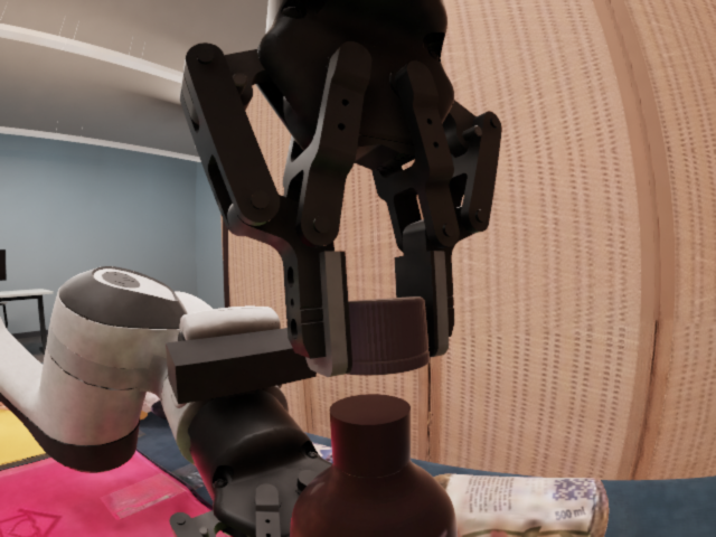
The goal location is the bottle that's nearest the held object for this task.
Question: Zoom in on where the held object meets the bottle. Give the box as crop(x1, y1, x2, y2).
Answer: crop(280, 270, 480, 470)
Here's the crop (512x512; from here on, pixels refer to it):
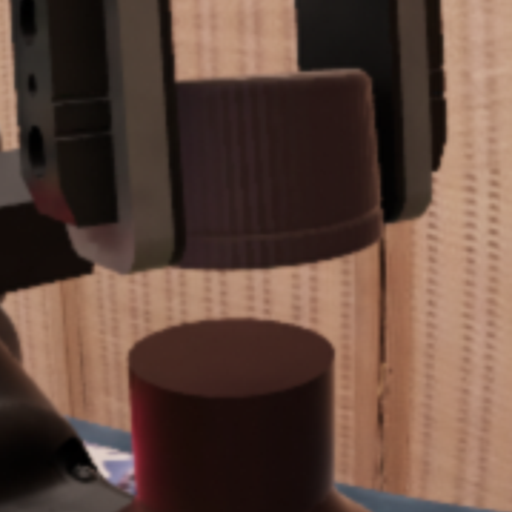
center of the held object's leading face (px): (260, 246)
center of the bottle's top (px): (231, 352)
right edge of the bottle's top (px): (335, 349)
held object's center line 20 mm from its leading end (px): (250, 98)
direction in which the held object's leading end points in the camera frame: [0.07, 1.00, -0.07]
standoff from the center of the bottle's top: 14 mm
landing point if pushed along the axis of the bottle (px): (261, 343)
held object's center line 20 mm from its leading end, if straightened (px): (257, 99)
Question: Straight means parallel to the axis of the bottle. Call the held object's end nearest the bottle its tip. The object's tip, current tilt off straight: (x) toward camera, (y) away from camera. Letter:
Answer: x
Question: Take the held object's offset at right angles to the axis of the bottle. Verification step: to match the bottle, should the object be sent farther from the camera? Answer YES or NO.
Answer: NO
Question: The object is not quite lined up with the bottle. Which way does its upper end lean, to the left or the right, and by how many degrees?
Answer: To the left, 3°
